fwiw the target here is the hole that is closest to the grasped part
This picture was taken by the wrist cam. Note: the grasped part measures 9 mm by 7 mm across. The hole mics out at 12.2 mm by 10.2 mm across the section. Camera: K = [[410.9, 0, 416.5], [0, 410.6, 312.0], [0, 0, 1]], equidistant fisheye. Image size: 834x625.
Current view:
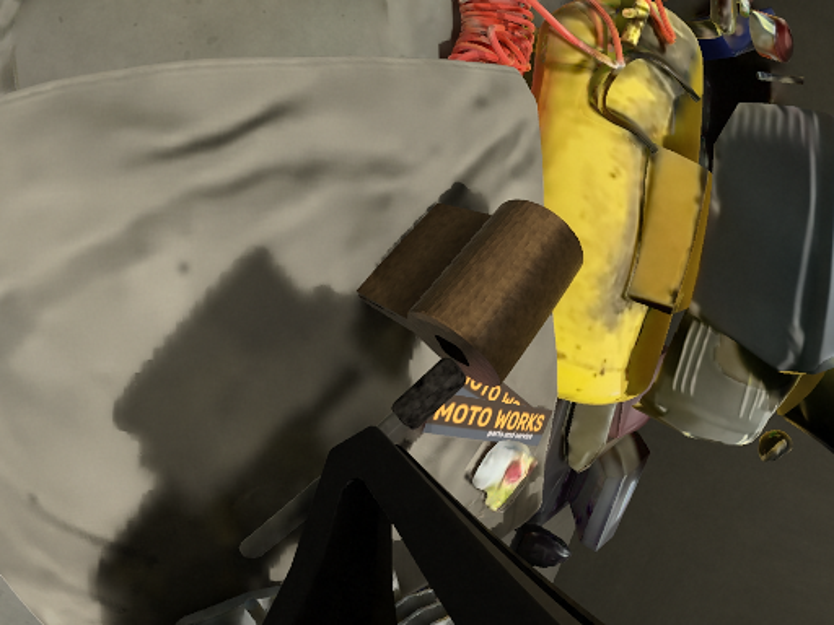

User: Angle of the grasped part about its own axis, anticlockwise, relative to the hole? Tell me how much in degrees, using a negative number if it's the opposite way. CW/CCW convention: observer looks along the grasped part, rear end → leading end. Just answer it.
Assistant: -4.8
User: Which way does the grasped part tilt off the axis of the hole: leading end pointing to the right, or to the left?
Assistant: right
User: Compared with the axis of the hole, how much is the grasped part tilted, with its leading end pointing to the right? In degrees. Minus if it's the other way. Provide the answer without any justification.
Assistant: 8.3
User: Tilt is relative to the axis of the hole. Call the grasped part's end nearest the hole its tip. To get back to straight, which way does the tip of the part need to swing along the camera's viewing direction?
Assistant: Away from the camera
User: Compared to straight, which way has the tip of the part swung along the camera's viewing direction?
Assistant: Toward the camera
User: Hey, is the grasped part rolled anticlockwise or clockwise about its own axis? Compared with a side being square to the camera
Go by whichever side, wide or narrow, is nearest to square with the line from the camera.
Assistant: anticlockwise
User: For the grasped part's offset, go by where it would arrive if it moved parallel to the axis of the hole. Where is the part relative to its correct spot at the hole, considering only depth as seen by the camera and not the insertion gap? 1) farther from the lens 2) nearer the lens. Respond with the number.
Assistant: 2
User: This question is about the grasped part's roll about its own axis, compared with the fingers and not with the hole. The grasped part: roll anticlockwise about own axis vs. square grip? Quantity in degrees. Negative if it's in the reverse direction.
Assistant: -18.3
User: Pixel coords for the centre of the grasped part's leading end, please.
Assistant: (458, 367)
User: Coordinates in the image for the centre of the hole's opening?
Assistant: (452, 351)
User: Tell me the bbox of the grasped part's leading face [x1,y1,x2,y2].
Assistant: [445, 352, 470, 381]
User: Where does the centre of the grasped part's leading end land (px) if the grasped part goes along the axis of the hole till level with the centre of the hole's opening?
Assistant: (469, 352)
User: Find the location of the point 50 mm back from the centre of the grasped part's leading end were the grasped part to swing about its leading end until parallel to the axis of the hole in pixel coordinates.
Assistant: (332, 519)
